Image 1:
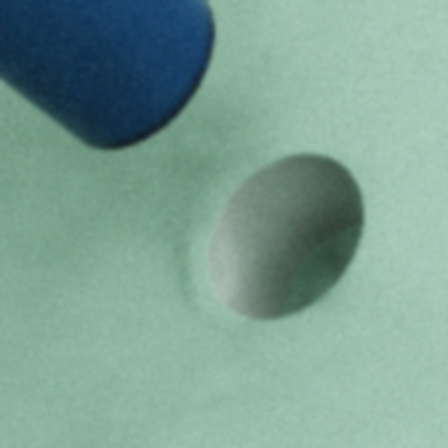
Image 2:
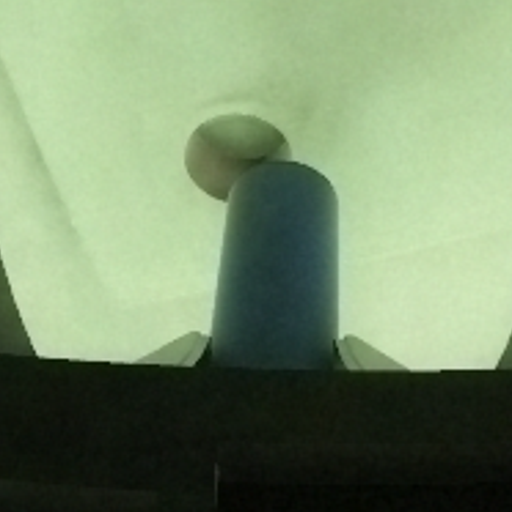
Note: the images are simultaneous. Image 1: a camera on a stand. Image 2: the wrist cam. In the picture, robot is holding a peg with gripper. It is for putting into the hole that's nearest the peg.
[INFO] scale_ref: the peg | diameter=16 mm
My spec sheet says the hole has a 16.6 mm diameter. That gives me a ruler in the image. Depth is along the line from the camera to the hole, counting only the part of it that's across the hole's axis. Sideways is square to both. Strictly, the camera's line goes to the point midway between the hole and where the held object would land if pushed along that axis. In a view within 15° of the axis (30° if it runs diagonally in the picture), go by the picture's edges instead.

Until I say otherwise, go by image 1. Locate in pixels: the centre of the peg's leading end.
(139, 67)
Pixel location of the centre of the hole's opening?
(282, 235)
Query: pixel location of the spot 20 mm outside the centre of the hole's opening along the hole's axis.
(147, 115)
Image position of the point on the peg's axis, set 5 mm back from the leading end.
(99, 30)
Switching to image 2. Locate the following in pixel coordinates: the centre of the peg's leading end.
(283, 204)
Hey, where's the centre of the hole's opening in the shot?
(238, 159)
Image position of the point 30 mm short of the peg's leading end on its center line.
(275, 332)
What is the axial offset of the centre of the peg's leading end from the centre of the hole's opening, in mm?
17 mm
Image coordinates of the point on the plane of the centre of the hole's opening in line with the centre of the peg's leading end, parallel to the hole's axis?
(287, 143)
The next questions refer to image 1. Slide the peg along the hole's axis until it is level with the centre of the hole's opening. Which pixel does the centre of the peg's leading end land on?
(253, 173)
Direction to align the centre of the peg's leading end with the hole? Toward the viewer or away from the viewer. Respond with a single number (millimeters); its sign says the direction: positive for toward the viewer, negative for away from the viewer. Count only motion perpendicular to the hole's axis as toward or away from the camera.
8
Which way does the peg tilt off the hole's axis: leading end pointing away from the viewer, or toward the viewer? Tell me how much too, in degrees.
toward, 0.7°
